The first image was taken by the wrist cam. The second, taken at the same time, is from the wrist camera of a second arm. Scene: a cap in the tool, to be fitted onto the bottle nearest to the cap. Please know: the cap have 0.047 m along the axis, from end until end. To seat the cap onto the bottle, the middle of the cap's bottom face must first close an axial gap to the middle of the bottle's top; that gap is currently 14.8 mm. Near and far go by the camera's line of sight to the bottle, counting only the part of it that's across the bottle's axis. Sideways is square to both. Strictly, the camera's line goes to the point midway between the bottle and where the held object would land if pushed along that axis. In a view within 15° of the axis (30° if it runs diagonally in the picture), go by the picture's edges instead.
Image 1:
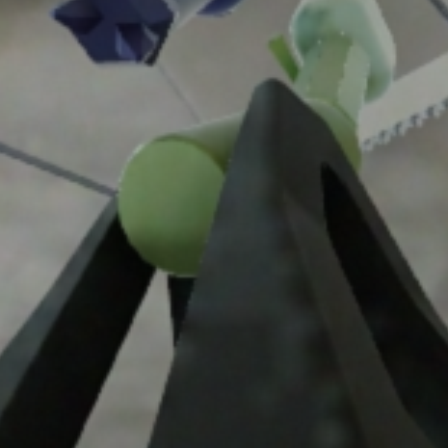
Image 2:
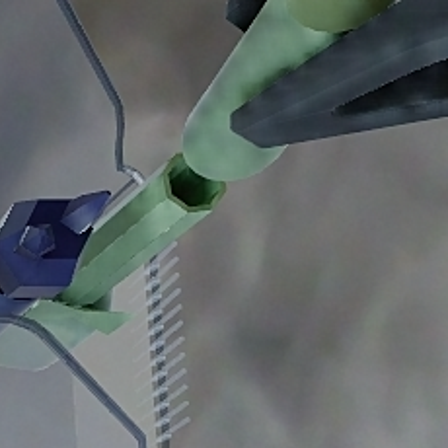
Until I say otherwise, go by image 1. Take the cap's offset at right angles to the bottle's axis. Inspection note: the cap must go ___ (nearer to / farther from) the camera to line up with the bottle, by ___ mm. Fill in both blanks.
Farther from, 2.2 mm
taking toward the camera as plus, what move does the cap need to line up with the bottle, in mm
-2.2 mm
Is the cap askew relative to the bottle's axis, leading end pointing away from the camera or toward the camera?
away
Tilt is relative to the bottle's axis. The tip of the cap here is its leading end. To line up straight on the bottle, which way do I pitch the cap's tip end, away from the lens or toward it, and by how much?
Toward the lens, 11°
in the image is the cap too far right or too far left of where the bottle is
too far left
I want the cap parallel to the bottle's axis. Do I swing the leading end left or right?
left
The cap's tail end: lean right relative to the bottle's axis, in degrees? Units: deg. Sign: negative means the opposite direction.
-17
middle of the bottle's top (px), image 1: (317, 134)
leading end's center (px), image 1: (305, 154)
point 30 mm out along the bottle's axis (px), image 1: (296, 207)
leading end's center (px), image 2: (234, 135)
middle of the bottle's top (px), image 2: (194, 181)
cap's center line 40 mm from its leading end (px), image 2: (323, 11)
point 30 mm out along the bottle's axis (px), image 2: (302, 90)
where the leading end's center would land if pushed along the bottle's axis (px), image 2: (184, 177)
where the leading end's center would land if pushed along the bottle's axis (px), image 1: (315, 122)
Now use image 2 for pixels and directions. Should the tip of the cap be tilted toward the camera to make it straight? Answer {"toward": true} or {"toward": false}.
{"toward": true}
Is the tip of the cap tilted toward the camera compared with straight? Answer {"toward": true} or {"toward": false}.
{"toward": false}
